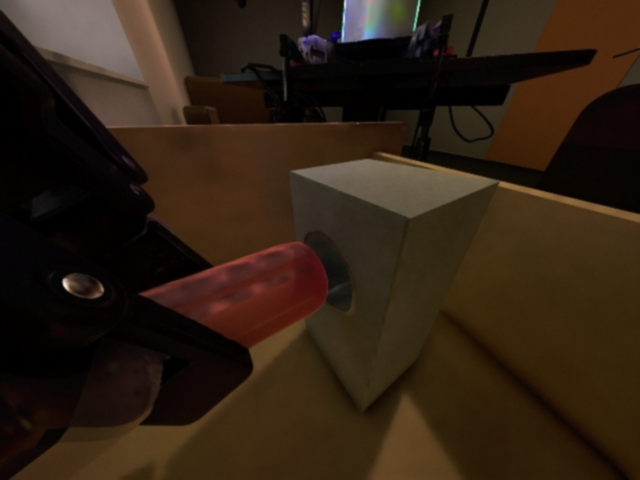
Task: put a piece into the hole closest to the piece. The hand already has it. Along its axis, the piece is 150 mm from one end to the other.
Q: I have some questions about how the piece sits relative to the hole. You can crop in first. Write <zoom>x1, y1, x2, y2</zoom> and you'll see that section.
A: <zoom>150, 160, 370, 380</zoom>
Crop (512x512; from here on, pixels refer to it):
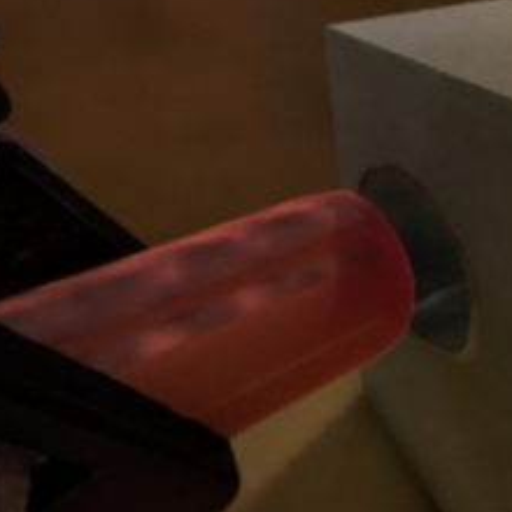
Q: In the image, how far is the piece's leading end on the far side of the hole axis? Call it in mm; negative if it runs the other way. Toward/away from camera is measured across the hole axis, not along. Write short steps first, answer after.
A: Leading end at [389, 252], hole at [409, 264]
Gap along the axis ≈ 3.4 mm
Pushed straight in, it lands at [405, 245]
Its miss has a component of 4.6 px closer to the camera
Scale that way ≈ 2.34 px/mm
Offset = 4.6 / 2.34 = 2.0 mm
Final answer: -2.0
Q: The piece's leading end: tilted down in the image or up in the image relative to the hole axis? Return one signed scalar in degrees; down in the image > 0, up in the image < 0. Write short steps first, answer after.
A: Leading end at [389, 252]
30 mm back along its center line: [215, 329]
If it were straight, that would be at [215, 329]
The difference has a component of 0.1 px up in the image
At about 6.92 px/mm, that's 0.1 / 6.92 = 0.0 mm
Its rear end leans asin(0.0 / 30) = 0° that way
Final answer: 0
